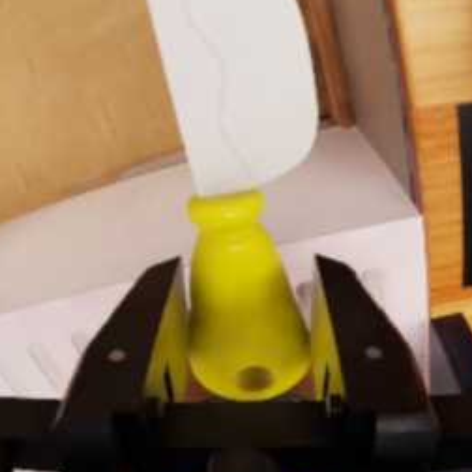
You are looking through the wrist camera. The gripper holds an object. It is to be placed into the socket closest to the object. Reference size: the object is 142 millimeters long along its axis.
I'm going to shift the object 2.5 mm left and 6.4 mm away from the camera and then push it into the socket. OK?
Not yet. That move goes the wrong way. Tilt the object's rear end 4 degrees right and 2 degrees toward the camera, pivoting on its leading end. Move the object 2.5 mm left and 6.4 mm toward the camera. Then guide it straight in.
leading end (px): [256, 393]
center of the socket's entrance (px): [249, 417]
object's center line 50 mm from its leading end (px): [232, 232]
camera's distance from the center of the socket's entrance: 13.2 cm
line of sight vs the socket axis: 40 degrees
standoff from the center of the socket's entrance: 2.6 mm
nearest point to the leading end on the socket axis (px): [248, 411]
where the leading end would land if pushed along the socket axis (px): [257, 399]
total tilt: 4 degrees
